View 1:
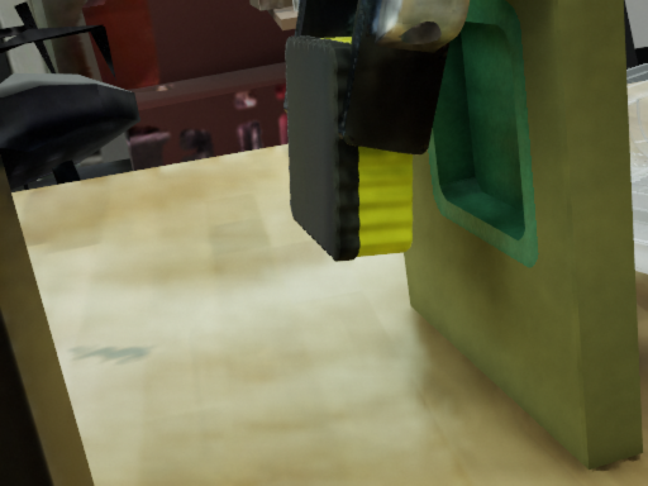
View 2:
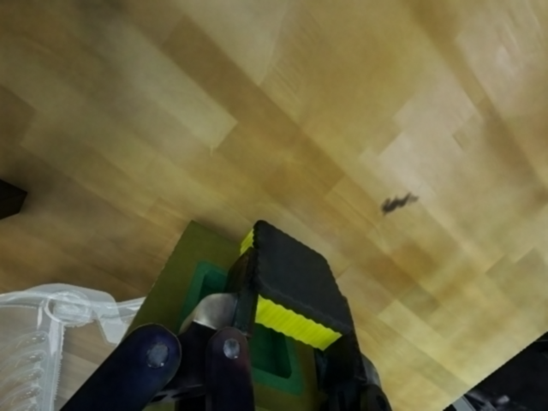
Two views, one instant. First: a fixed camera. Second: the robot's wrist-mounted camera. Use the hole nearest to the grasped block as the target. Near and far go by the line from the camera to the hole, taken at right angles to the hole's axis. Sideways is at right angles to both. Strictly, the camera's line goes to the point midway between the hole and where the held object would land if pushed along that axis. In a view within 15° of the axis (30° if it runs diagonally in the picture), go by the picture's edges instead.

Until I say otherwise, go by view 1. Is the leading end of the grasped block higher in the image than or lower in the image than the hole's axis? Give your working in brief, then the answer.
Leading end at x=380, y=138, hole at x=469, y=123
Gap along the axis ≈ 22.0 mm
Pushed straight in, it lands at x=458, y=121
Its miss has a component of 3.9 px up in the image
Scale that way ≈ 3.84 px/mm
Offset = 3.9 / 3.84 = 1.0 mm
So: higher
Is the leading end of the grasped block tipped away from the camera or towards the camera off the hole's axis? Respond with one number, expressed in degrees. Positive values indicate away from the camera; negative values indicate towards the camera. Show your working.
If it were straight, the grasped block would be seen about 73° from end-on
It's seen about 72° from end-on
Its rear end leans 73 - 72 = 1° towards the camera, so its leading end points away from the camera
So: 1
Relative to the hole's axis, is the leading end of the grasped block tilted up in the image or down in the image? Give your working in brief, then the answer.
Leading end at x=380, y=138
10 mm back along its center line: x=343, y=140
If it were straight, that would be at x=344, y=145
The difference has a component of 5.3 px up in the image
At about 3.89 px/mm, that's 5.3 / 3.89 = 1.4 mm
Its rear end leans asin(1.4 / 10) = 8° that way, so its leading end points down in the image
So: down
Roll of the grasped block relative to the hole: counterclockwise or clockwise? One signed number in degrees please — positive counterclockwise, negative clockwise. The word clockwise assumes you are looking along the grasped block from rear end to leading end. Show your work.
Across its leading end, its midline runs from x=380, y=39 to x=381, y=231
Matched to the hole, that would run from x=380, y=39 to x=380, y=231
So it's rolled about 1° counterclockwise
So: 1
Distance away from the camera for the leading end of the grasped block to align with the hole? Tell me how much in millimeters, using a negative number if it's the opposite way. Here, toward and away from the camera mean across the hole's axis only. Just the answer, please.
-7.4
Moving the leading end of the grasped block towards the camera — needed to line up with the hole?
yes
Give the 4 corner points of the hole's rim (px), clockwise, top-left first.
x=420, y=16, x=508, y=25, x=526, y=245, x=440, y=197
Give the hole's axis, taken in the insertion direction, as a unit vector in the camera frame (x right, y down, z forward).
[0.95, -0.22, 0.22]
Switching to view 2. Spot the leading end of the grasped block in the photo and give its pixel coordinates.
x=278, y=290
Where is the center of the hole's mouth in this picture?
x=244, y=316
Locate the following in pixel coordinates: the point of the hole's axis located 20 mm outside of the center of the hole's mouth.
x=265, y=288
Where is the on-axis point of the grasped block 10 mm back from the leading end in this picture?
x=290, y=278
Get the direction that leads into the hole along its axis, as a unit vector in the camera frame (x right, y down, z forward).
[-0.56, 0.80, 0.19]
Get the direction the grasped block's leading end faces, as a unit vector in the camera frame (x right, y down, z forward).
[-0.59, 0.74, 0.31]
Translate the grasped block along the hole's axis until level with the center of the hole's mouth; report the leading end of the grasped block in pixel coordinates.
x=255, y=320
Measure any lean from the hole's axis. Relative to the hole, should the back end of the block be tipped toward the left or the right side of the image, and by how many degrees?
Toward the left side, 5 degrees
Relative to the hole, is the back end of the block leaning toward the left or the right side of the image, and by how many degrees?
Toward the right side, 5 degrees
